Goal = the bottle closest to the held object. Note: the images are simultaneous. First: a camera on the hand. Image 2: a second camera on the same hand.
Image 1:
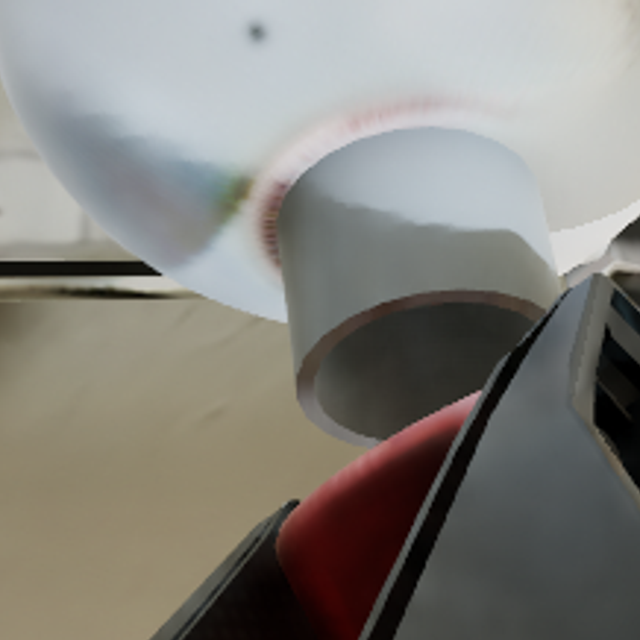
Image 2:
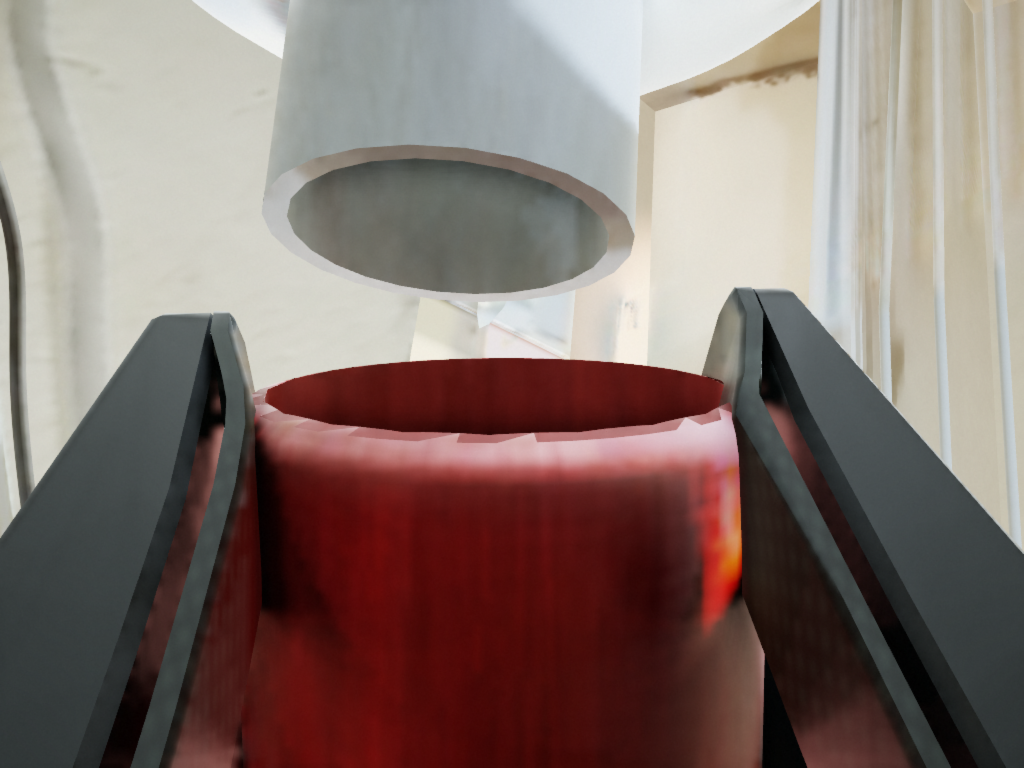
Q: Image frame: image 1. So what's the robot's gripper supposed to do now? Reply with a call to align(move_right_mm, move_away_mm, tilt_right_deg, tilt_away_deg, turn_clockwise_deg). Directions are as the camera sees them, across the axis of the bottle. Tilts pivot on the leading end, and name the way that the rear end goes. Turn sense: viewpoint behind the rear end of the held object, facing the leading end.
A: align(0.6, 7.2, -19, -19, 0)
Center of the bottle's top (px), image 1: (435, 377)
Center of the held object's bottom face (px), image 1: (439, 451)
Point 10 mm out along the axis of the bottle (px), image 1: (454, 484)
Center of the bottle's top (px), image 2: (448, 235)
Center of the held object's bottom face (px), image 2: (499, 387)
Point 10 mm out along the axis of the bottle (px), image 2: (434, 393)
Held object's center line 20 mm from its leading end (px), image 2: (502, 740)
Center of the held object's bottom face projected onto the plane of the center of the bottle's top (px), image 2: (512, 194)
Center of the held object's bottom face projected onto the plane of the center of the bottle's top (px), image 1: (419, 326)
